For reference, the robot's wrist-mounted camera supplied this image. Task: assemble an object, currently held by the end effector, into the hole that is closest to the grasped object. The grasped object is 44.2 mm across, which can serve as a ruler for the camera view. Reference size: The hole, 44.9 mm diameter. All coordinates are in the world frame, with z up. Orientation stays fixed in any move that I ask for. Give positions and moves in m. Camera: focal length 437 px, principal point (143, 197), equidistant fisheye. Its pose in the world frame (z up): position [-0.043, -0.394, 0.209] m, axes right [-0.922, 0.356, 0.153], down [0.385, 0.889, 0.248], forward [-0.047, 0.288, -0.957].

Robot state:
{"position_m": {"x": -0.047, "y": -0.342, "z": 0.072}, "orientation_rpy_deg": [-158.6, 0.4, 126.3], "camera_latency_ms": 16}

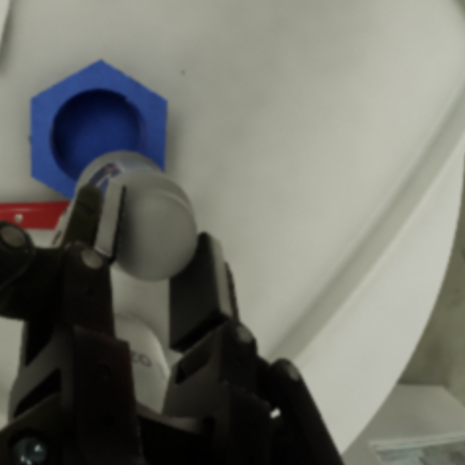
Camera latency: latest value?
16 ms
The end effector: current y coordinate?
-0.342
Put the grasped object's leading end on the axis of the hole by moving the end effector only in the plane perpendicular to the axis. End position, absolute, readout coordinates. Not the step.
{"x": -0.048, "y": -0.371, "z": 0.072}
